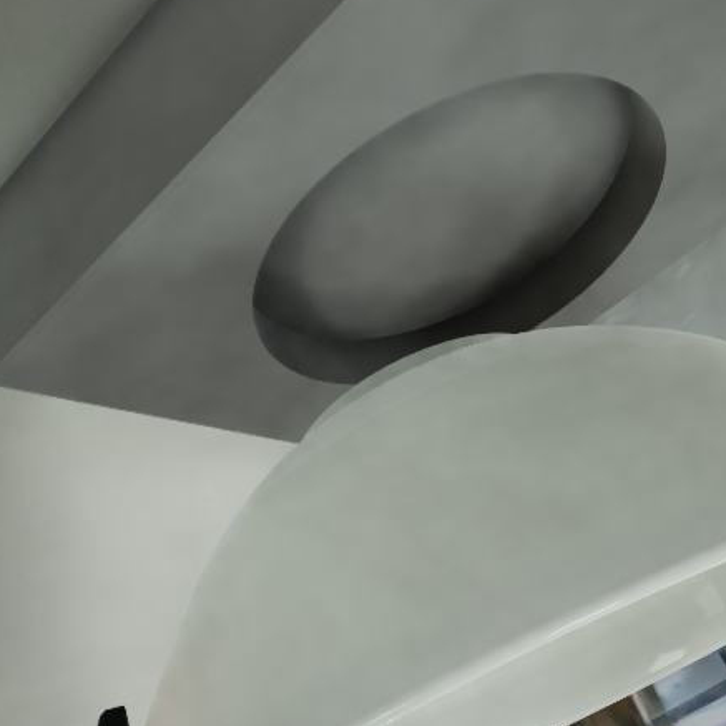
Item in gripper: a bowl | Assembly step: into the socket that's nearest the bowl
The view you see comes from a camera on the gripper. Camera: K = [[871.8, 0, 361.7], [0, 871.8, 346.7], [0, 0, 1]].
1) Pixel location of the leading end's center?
[423, 417]
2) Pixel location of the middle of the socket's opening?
[464, 256]
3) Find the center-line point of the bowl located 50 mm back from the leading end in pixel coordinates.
[560, 691]
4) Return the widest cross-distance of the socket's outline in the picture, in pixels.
454 px
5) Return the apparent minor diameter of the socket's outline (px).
246 px
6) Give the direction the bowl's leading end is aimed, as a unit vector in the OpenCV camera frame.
[-0.38, -0.78, 0.50]
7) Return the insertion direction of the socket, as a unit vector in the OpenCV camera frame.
[-0.35, -0.79, 0.50]
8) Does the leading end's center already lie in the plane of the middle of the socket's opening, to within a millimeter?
No
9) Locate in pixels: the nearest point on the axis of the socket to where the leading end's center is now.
[522, 360]
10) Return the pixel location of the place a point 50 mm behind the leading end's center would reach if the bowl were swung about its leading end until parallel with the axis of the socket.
[552, 694]
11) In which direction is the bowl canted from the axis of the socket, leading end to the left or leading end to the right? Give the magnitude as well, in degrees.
Left, 1°
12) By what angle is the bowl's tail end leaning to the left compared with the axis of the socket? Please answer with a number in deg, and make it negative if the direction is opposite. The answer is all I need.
-1
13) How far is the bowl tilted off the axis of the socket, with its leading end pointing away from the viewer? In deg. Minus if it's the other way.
0
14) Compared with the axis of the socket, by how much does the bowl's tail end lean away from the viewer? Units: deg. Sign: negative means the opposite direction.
0
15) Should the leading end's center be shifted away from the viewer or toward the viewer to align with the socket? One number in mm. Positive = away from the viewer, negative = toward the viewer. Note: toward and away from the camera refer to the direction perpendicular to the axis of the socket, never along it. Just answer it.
-2.9
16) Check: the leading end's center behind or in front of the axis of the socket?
Behind
